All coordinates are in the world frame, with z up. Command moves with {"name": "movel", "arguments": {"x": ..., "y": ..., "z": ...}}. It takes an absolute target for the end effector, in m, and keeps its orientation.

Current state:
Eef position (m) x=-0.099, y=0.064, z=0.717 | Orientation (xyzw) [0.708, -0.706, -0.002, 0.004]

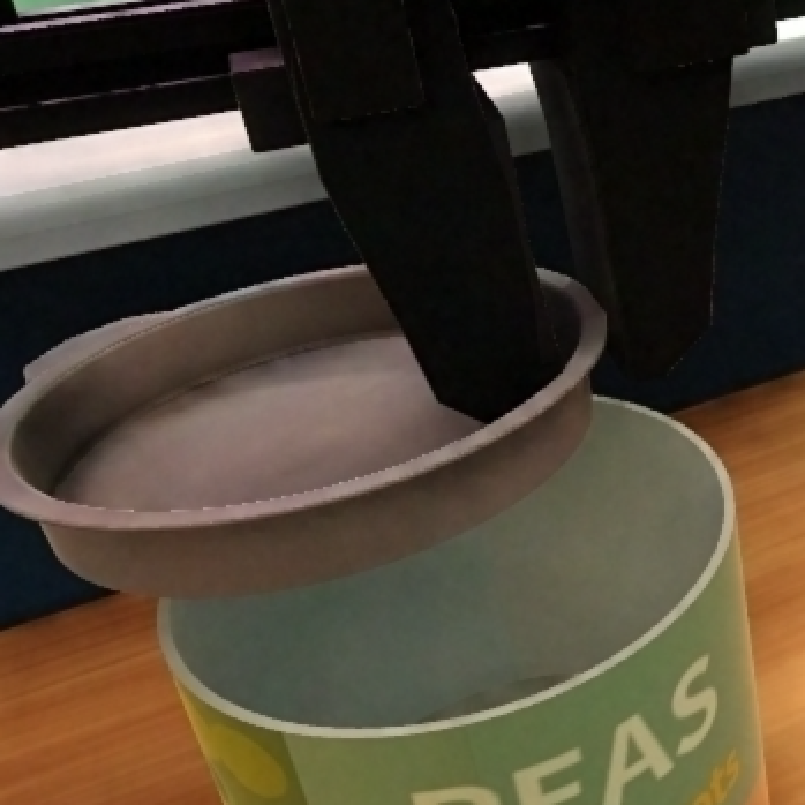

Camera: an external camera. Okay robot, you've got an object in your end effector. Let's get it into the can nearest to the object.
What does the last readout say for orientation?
[0.708, -0.706, -0.002, 0.004]

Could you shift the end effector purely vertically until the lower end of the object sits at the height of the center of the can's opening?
{"name": "movel", "arguments": {"x": -0.099, "y": 0.064, "z": 0.710}}

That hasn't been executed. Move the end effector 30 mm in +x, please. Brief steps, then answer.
Now at x=-0.099, y=0.064, z=0.717
Move by x=0.030, y=0.000, z=0.000
x: -0.099 + 0.030 = -0.069
y: 0.064 + 0.000 = 0.064
z: 0.717 + 0.000 = 0.717
=> {"name": "movel", "arguments": {"x": -0.069, "y": 0.064, "z": 0.717}}
